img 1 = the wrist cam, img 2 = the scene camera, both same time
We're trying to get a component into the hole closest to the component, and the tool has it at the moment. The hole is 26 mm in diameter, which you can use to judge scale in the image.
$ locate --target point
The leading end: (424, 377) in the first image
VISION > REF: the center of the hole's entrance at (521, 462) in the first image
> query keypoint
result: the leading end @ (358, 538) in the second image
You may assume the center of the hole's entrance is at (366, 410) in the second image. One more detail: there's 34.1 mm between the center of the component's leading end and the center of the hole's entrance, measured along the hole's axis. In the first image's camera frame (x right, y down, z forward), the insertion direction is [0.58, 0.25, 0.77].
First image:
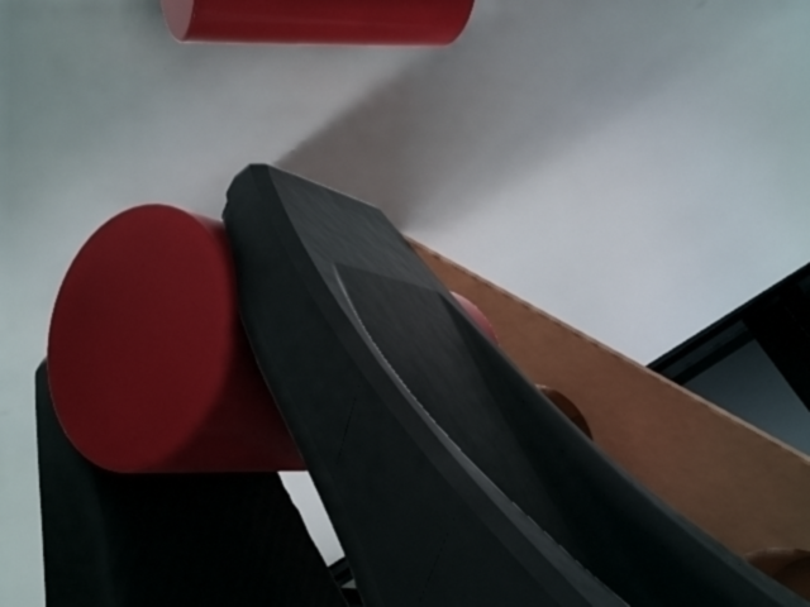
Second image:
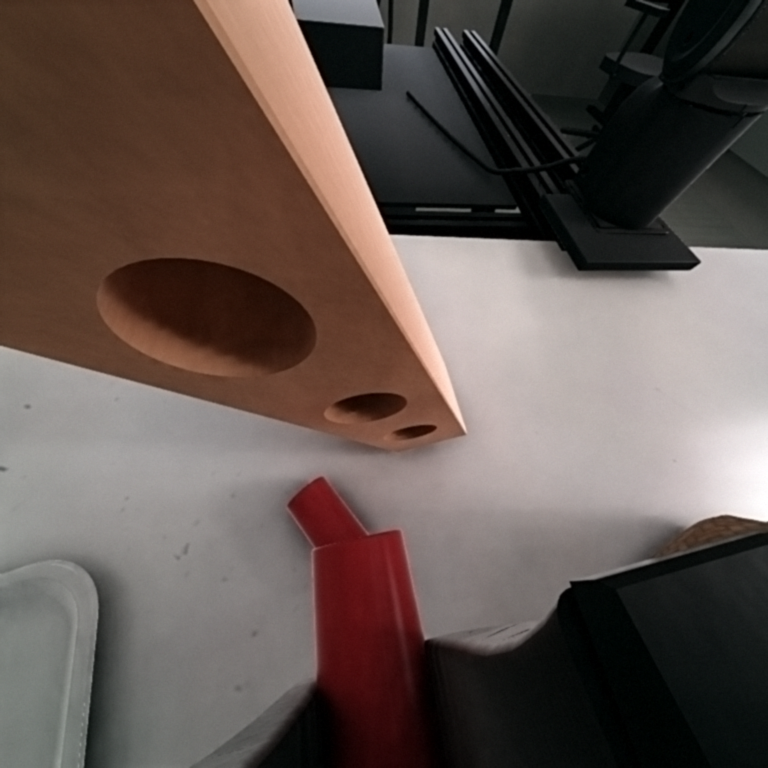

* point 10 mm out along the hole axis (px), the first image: (489, 455)
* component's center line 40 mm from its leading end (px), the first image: (203, 345)
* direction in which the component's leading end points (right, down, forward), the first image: [0.55, 0.15, 0.82]
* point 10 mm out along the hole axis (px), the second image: (371, 441)
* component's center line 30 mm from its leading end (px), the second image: (379, 708)
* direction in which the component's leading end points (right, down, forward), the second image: [-0.20, -0.83, 0.52]
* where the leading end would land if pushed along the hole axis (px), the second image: (344, 417)
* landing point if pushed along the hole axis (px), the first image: (544, 416)
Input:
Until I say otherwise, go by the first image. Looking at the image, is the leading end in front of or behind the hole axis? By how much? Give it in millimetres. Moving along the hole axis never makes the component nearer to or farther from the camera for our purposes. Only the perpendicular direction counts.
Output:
in front, 2.0 mm
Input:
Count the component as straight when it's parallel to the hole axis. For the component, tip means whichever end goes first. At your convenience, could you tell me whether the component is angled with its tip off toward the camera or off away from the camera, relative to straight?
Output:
Away
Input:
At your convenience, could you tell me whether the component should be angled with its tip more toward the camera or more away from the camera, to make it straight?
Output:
Toward
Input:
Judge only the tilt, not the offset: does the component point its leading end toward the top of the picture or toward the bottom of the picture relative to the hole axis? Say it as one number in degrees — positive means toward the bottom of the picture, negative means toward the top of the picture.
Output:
-5.4
